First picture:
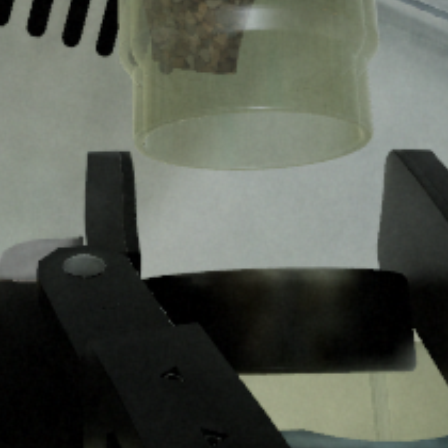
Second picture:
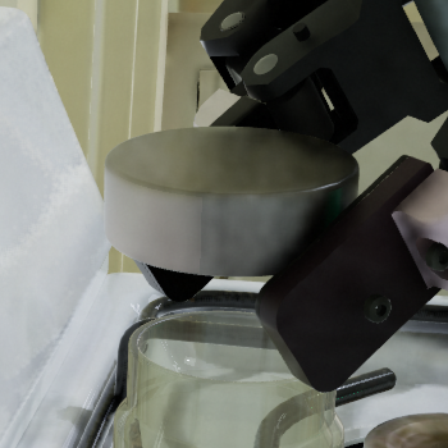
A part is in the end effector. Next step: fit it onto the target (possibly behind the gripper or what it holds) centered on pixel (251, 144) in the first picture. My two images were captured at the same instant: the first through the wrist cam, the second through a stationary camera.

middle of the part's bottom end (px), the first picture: (262, 281)
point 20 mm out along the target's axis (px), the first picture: (258, 270)
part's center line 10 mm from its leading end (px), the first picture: (266, 347)
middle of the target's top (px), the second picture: (233, 344)
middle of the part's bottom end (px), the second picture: (228, 235)
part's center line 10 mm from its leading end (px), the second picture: (230, 180)
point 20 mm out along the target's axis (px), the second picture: (239, 238)
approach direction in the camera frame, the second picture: [-0.02, 0.94, 0.33]
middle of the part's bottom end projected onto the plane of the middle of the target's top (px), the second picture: (223, 348)
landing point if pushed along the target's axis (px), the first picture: (255, 148)
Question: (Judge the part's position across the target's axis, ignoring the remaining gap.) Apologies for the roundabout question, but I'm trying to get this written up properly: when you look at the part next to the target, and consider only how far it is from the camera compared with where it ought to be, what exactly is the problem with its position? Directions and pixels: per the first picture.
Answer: It's too far from the camera
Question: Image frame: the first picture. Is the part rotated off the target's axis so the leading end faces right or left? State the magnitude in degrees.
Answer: left, 1°
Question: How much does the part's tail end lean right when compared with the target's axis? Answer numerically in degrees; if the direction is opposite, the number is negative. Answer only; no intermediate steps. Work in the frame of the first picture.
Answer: 1
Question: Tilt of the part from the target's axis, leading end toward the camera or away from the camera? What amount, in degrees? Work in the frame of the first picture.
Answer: toward, 2°
